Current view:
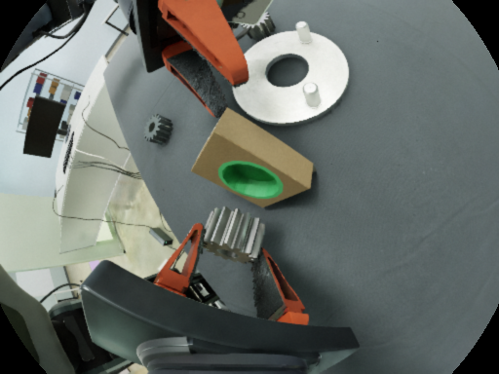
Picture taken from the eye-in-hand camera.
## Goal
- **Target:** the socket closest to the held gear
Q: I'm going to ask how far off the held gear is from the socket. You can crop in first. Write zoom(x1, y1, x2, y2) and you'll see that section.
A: zoom(160, 130, 320, 290)
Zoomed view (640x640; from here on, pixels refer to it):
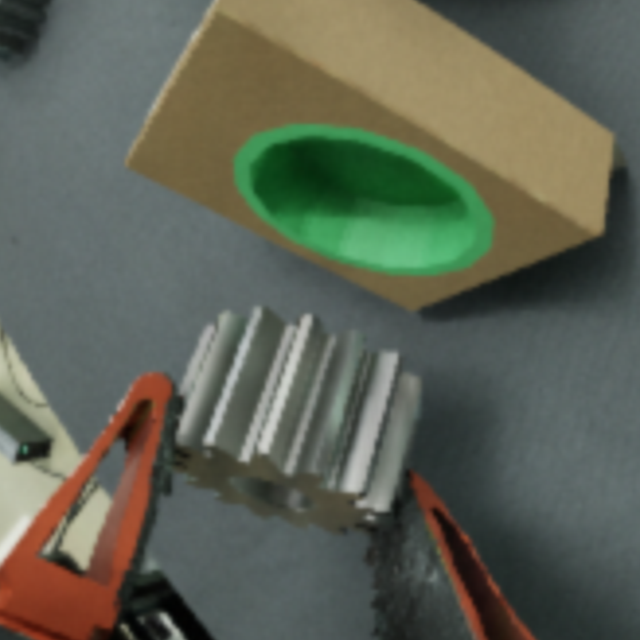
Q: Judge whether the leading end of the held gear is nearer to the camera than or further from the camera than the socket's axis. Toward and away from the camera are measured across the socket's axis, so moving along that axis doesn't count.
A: further
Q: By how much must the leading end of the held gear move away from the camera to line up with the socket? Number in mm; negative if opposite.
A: -11
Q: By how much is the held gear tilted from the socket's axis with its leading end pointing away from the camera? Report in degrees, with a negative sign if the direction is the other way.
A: +8
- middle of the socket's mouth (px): (360, 209)
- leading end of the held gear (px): (313, 369)
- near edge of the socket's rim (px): (380, 147)
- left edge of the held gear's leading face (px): (204, 333)
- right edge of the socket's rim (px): (471, 245)
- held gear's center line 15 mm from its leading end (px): (289, 441)
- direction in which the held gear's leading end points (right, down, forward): [0.25, -0.78, 0.58]
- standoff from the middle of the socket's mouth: 29 mm
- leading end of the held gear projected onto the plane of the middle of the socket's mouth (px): (356, 235)
